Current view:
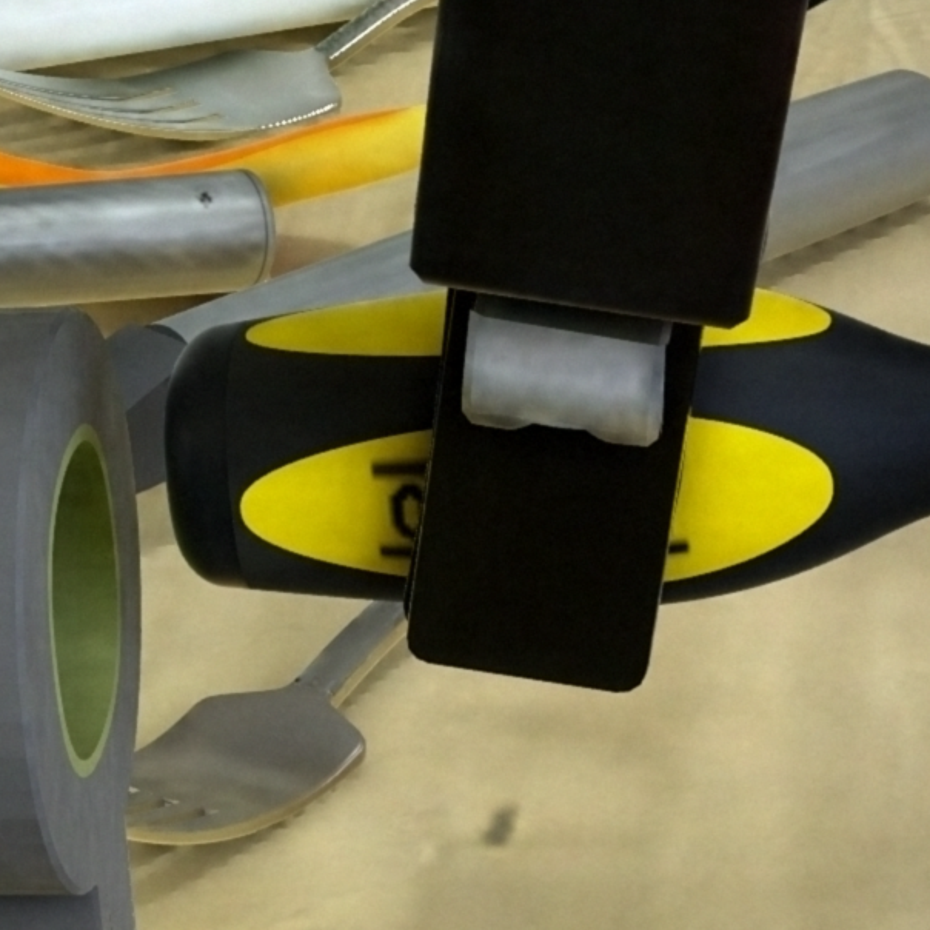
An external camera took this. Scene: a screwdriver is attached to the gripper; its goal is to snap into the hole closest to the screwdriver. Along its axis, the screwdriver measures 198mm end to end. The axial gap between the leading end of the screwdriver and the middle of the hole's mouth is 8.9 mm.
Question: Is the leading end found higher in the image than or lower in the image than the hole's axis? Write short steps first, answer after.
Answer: Leading end at (170, 457), hole at (85, 599)
Gap along the axis ≈ 8.9 mm
Pushed straight in, it lands at (73, 459)
Its miss has a component of 140.8 px toward the top of the picture
Scale that way ≈ 11.03 px/mm
Offset = 140.8 / 11.03 = 12.8 mm
Answer: higher
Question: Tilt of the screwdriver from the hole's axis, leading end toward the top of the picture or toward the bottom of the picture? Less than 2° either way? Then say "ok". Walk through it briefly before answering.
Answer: Leading end at (170, 457)
50 mm back along its center line: (727, 437)
If it were straight, that would be at (728, 447)
The difference has a component of 10.2 px toward the top of the picture
At about 11.35 px/mm, that's 10.2 / 11.35 = 0.9 mm
Its tail end leans asin(0.9 / 50) = 1° that way, so its leading end points toward the bottom of the picture
Answer: ok
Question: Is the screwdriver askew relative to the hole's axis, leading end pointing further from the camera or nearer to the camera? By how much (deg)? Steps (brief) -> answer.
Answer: If it were straight, the screwdriver would be seen about 79° from end-on
It's seen about 79° from end-on
Its tail end leans 79 - 79 = 0°
Answer: 0°
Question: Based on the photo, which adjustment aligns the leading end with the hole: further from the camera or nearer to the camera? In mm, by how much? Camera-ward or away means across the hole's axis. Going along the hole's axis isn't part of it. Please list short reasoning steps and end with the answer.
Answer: Leading end at (170, 457), hole at (85, 599)
Gap along the axis ≈ 8.9 mm
Pushed straight in, it lands at (73, 459)
Its miss has a component of 9.7 px nearer to the camera
Scale that way ≈ 2.26 px/mm
Offset = 9.7 / 2.26 = 4.3 mm
Answer: further, 4.3 mm
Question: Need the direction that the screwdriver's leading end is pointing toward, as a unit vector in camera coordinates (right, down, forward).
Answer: [-0.98, 0.04, 0.19]
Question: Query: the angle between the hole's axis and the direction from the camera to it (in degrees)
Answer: 78°
